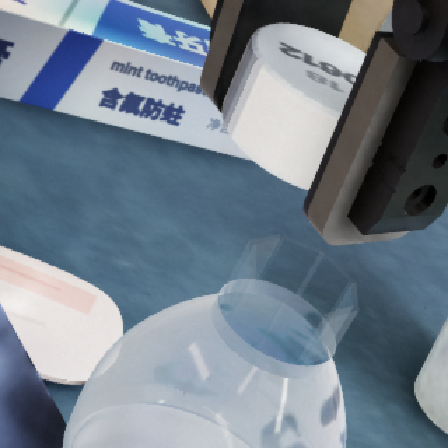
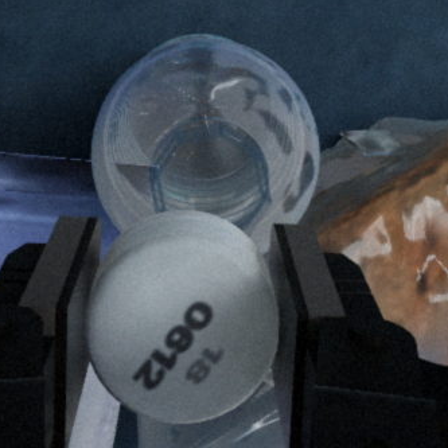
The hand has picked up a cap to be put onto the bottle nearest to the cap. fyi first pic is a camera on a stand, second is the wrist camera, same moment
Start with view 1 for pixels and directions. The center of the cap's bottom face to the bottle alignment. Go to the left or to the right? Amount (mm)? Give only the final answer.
12.2 mm right
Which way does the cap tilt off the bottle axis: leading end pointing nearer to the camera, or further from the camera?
further
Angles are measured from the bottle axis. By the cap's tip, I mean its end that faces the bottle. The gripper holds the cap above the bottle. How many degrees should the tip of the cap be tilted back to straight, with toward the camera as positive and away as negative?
+2.1°
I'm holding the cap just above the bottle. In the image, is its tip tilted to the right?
Yes
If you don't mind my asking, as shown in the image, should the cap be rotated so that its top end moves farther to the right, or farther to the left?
Its top end should move 2.3° farther to the right.
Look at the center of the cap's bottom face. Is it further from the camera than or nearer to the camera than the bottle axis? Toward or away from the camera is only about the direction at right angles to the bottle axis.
nearer
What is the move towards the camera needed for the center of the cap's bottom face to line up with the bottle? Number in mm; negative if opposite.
-6.3
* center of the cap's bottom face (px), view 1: (299, 147)
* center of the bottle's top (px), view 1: (304, 274)
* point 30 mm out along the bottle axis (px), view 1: (375, 150)
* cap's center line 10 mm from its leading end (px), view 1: (321, 100)
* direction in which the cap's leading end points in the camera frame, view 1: [-0.45, 0.68, 0.58]
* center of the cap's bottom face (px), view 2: (183, 294)
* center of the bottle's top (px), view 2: (210, 190)
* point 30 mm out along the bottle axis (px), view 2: (215, 227)
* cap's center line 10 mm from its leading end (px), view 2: (182, 317)
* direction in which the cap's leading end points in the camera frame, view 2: [-0.03, -0.08, 1.00]
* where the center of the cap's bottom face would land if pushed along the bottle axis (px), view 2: (183, 253)
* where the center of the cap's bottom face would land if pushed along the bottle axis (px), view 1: (241, 257)
